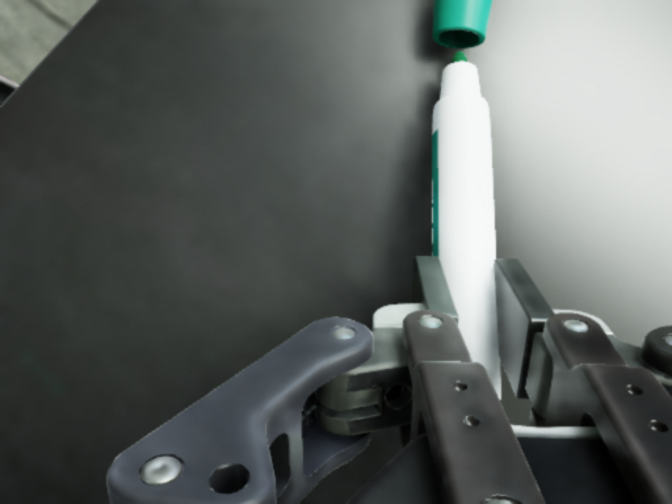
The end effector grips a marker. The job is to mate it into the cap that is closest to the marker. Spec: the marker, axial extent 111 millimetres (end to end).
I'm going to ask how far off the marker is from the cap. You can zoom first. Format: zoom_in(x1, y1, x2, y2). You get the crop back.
zoom_in(340, 10, 540, 210)
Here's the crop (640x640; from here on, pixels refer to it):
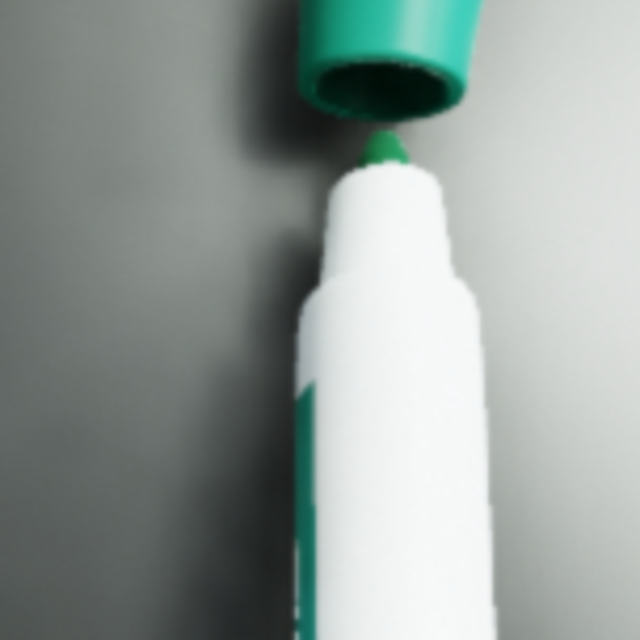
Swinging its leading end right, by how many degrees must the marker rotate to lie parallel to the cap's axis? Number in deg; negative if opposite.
+7
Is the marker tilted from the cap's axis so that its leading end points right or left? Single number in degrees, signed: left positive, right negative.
+7
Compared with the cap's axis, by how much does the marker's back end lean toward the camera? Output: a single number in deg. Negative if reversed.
+17
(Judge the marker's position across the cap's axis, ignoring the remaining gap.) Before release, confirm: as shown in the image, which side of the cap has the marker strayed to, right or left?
Right
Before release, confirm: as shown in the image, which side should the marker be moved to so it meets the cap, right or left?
Left
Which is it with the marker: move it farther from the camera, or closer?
Move it closer to the camera, 5 mm.
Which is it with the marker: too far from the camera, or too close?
Too far from the camera, 5 mm.
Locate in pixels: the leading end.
(383, 138)
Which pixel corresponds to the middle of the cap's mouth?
(380, 91)
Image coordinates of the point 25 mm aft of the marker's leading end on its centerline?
(387, 349)
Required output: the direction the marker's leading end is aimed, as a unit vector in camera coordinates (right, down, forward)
[0.05, -0.94, 0.34]
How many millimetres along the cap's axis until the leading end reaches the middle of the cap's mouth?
3 mm
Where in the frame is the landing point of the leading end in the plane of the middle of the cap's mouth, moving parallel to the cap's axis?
(386, 112)
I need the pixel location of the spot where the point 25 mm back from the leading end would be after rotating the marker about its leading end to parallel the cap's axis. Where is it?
(350, 377)
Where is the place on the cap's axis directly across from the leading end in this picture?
(377, 118)
